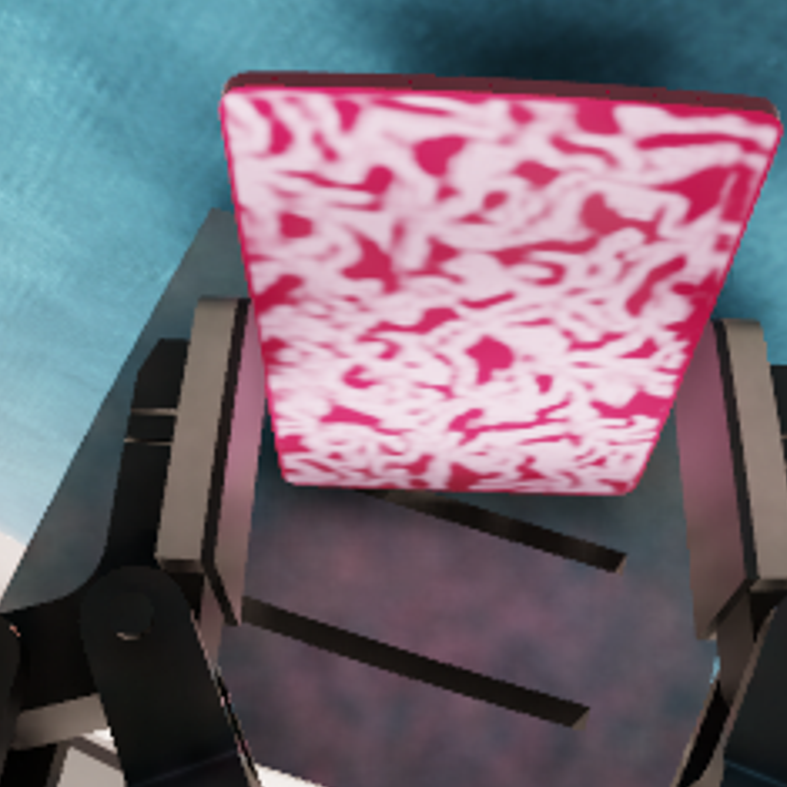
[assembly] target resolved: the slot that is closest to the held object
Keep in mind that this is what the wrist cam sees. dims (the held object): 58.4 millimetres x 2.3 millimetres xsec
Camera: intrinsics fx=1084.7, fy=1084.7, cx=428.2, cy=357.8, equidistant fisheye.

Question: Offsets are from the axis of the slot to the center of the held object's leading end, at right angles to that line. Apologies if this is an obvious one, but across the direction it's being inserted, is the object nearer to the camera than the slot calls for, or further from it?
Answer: further

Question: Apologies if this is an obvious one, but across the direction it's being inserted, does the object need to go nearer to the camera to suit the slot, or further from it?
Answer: nearer

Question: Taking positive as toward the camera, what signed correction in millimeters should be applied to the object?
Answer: +2.7 mm

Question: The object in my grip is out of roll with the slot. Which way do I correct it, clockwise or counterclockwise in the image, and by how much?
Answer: Clockwise, by 16°.

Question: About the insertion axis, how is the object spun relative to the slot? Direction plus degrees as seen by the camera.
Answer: CCW 16°

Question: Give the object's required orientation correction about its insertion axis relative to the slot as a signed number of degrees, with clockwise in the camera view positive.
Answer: 16°

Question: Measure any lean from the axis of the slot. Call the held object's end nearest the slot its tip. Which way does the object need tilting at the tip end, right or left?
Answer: Left

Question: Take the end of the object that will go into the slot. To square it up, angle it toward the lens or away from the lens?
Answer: Toward the lens
